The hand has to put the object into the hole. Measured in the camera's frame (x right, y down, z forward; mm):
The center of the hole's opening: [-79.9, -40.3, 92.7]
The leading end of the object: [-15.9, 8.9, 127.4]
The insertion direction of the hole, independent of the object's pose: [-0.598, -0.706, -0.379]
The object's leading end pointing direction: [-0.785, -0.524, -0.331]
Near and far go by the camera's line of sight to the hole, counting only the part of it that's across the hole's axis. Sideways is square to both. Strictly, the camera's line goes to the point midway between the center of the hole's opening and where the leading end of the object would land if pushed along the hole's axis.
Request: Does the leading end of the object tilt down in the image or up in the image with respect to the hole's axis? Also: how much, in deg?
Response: Down, 14°
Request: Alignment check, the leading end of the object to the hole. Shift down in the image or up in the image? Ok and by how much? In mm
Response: Down, 17.1 mm
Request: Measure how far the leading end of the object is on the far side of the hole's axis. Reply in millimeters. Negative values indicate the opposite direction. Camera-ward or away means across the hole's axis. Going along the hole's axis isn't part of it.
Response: -1.5
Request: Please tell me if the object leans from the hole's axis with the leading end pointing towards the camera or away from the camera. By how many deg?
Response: Away, 6°
